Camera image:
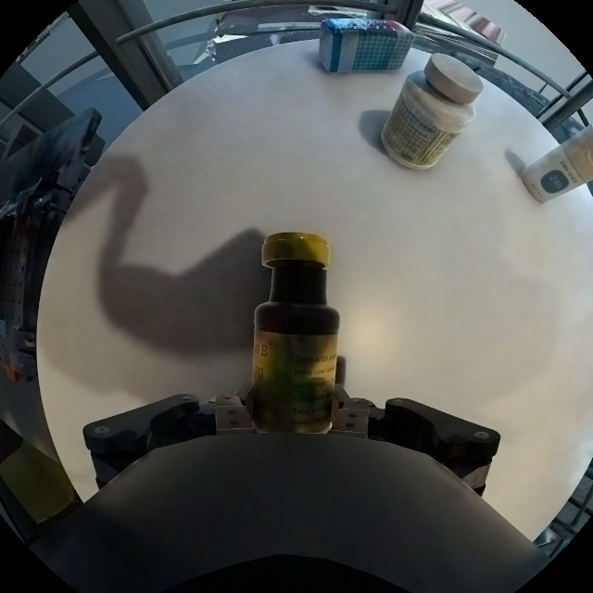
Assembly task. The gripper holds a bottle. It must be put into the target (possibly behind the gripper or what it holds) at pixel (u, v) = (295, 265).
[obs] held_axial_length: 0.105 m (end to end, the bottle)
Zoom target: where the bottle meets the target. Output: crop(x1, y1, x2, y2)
crop(180, 160, 470, 450)
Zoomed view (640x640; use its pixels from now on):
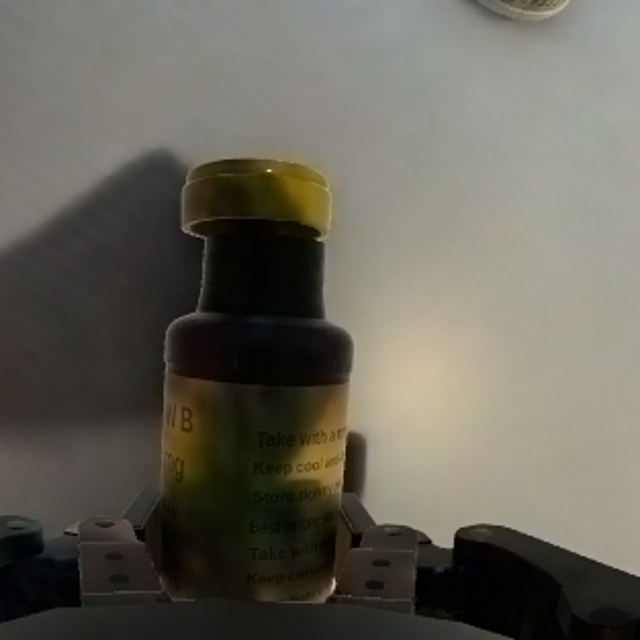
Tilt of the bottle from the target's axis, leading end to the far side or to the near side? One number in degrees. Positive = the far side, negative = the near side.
-1
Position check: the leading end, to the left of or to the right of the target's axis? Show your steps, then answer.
Leading end at (265,242), target at (255,232)
Gap along the axis ≈ 3.7 mm
Pushed straight in, it lands at (266,229)
Its miss has a component of 11.0 px right
Scale that way ≈ 3.71 px/mm
Offset = 11.0 / 3.71 = 3.0 mm
So: Right
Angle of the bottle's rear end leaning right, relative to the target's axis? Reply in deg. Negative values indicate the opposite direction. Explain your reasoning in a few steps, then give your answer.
Leading end at (265,242)
50 mm back along its center line: (254,431)
If it were straight, that would be at (257,431)
The difference has a component of 3.0 px left
At about 3.79 px/mm, that's 3.0 / 3.79 = 0.8 mm
Its rear end leans asin(0.8 / 50) = 1° that way, so its leading end points right
So: -1
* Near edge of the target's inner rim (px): (255,218)
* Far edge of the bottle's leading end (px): (264,250)
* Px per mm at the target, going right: 3.7
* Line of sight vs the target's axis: 79 deg
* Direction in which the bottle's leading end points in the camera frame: [0.06, -1.00, 0.04]
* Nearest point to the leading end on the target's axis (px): (254,245)
